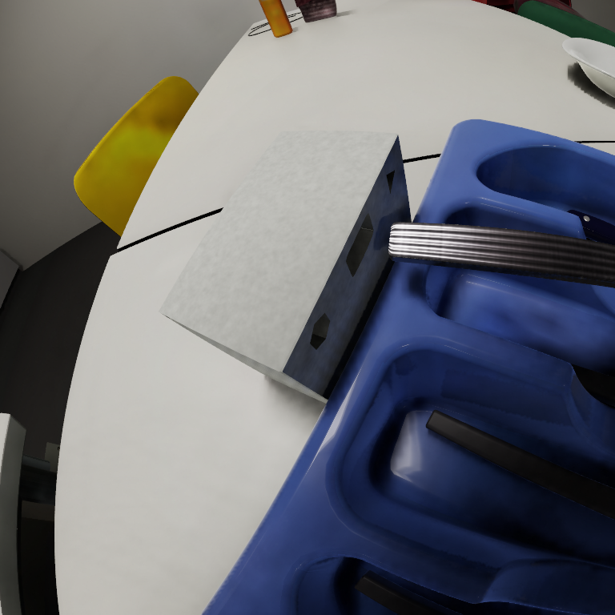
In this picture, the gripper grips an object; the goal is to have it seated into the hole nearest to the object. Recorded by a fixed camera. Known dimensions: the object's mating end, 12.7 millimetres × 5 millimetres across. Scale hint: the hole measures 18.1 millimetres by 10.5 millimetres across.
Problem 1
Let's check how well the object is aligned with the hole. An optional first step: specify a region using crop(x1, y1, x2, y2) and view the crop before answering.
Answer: crop(300, 80, 540, 320)
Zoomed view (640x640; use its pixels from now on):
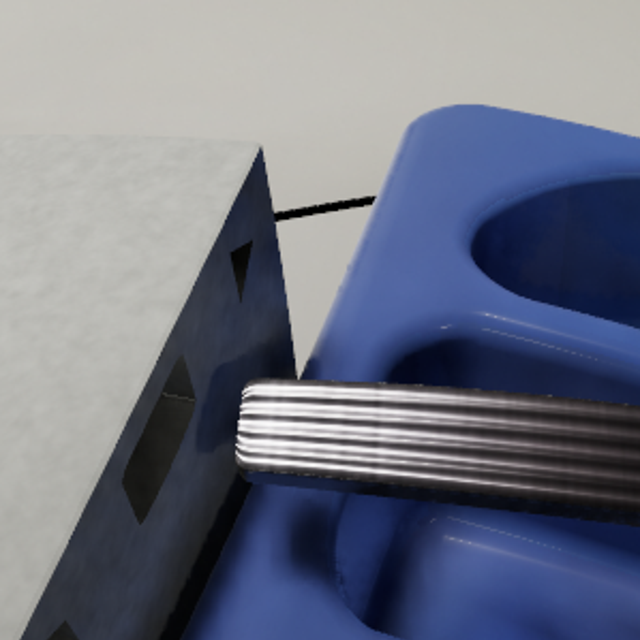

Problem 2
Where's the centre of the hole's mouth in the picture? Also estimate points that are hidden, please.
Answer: (162, 439)

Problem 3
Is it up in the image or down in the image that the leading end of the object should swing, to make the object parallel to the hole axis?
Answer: up

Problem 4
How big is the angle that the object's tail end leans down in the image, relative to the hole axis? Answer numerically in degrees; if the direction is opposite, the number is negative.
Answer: -9

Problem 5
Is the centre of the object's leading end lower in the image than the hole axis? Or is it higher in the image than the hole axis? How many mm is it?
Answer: higher, 3 mm

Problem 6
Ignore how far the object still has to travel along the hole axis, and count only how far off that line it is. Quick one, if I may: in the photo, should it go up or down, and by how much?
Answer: Down, 3 mm

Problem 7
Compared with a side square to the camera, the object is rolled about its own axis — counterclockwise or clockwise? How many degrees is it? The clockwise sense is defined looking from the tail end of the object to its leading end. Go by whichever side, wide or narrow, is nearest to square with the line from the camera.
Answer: clockwise, 26 degrees

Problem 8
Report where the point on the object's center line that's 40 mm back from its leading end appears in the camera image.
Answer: (591, 460)

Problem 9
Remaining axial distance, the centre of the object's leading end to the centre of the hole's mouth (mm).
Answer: 7 mm

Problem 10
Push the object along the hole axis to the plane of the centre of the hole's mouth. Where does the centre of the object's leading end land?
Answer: (186, 418)

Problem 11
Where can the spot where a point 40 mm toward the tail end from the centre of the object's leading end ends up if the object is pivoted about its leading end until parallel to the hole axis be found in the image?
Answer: (587, 516)

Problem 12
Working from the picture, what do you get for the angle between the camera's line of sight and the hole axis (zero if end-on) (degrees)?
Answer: 68 degrees

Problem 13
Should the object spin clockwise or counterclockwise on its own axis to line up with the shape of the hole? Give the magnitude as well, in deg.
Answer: clockwise, 10 degrees

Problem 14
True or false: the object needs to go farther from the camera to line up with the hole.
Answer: False

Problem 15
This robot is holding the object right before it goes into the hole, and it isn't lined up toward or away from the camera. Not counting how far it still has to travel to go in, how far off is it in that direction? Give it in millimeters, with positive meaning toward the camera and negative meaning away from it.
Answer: -6 mm

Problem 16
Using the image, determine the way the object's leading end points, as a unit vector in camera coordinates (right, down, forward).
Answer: [-0.89, -0.11, 0.43]

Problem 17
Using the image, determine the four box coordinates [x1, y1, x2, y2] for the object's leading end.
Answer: [232, 377, 250, 481]

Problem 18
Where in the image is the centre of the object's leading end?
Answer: (242, 429)

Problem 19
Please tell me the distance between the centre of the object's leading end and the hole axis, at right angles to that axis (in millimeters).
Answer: 7 mm
